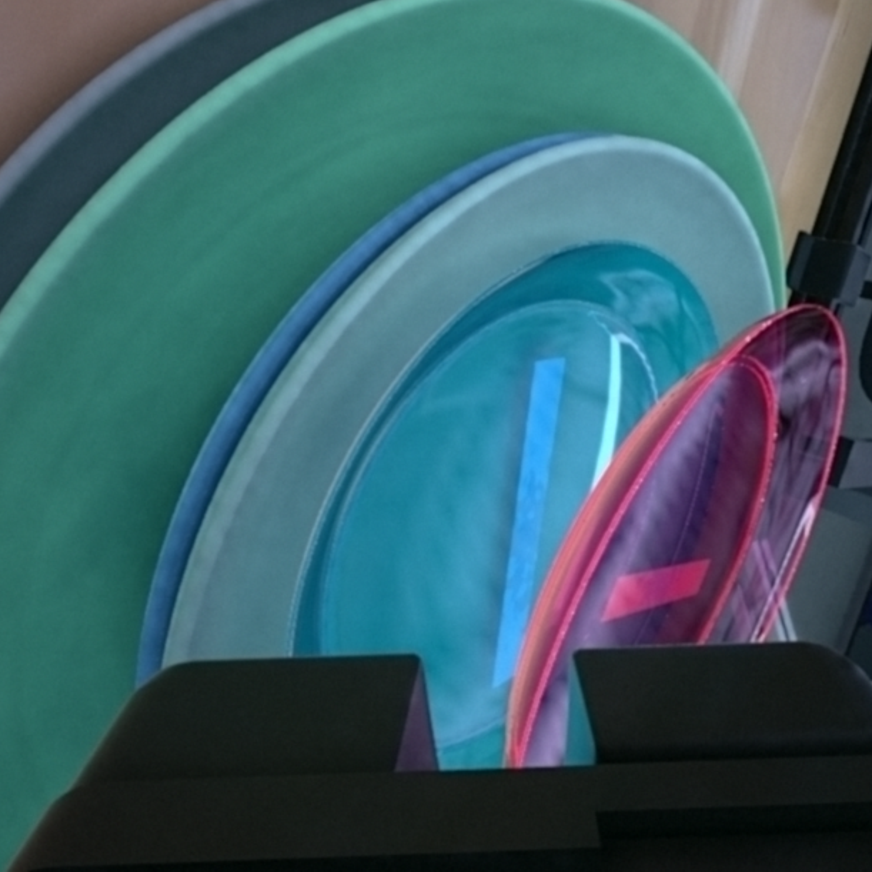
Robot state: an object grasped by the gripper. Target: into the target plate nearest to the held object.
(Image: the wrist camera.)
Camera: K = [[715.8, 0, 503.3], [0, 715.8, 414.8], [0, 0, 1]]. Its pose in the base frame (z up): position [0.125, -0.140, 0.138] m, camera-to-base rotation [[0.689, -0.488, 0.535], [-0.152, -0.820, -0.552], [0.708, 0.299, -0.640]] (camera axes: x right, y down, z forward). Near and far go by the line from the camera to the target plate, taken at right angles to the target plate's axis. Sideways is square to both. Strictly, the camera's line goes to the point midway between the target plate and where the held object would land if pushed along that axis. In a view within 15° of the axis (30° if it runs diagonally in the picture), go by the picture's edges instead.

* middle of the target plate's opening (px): (579, 575)
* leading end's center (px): (662, 580)
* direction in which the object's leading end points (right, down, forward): [-0.75, -0.34, 0.57]
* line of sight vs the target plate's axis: 61.1°
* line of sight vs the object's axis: 71.8°
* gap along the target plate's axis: 0.0076 m
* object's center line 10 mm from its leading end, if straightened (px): (695, 597)
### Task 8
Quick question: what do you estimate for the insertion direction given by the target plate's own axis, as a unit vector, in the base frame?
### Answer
[0.00, 0.00, -1.00]
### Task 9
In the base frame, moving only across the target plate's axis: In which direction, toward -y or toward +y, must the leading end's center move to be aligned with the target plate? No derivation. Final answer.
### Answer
+y
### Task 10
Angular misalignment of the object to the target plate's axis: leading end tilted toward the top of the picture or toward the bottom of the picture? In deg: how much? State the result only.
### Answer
0.4° up
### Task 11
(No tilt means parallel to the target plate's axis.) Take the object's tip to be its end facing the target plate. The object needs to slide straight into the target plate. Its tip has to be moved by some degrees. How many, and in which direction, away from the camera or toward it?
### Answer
5.0 degrees, away from the camera.
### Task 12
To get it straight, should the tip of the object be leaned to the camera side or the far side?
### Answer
Lean it 5.0° to the far side.
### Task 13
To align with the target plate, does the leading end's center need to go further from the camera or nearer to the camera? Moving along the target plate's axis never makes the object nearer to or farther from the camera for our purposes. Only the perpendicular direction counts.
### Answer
nearer
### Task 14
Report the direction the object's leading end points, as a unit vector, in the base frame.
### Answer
[-0.04, 0.08, -1.00]
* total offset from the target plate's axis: 0.0287 m
